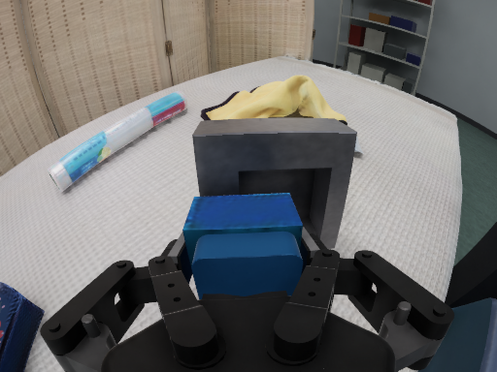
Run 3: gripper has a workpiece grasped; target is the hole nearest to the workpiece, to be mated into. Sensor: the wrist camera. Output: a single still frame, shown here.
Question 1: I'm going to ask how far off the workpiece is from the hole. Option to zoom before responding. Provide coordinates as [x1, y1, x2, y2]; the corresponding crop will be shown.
[80, 102, 350, 372]
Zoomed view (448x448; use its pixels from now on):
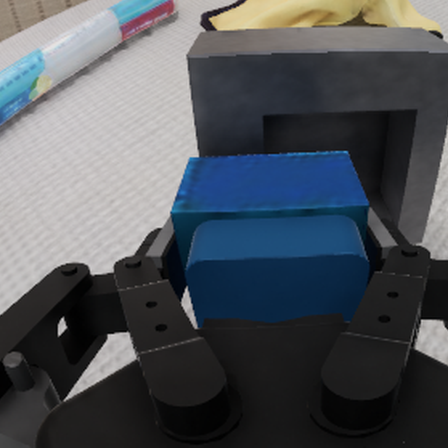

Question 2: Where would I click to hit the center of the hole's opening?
(338, 180)

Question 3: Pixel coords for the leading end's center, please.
(271, 220)

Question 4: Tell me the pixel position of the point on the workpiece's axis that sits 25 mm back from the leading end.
(272, 258)

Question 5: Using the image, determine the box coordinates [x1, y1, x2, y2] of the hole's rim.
[262, 109, 417, 240]

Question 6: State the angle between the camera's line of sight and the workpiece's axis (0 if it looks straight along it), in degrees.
37°

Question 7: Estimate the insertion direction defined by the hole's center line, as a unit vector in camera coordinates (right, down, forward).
[-0.06, -0.47, 0.88]

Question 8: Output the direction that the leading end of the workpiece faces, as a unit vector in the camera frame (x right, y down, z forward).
[-0.04, -0.42, 0.91]

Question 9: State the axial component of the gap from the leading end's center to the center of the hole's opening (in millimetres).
11.2 mm

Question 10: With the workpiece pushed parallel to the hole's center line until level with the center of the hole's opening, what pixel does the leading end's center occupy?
(270, 204)

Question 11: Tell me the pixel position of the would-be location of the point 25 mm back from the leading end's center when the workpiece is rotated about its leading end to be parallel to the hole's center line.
(273, 261)

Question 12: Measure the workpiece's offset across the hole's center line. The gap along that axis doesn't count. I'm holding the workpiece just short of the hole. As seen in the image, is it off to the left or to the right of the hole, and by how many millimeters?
To the left, 32.3 mm

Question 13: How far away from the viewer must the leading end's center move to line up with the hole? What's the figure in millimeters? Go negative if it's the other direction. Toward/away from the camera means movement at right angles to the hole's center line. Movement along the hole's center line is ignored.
-5.9

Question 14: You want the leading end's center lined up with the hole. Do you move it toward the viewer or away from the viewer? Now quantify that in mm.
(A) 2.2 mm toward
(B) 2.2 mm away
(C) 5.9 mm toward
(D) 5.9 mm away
C

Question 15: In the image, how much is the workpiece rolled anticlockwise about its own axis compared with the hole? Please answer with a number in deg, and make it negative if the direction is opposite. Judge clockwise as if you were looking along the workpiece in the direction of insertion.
0

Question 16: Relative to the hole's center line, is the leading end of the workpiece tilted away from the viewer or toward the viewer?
Away

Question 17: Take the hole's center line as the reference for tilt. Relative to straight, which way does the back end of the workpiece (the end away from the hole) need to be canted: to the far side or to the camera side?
Far side
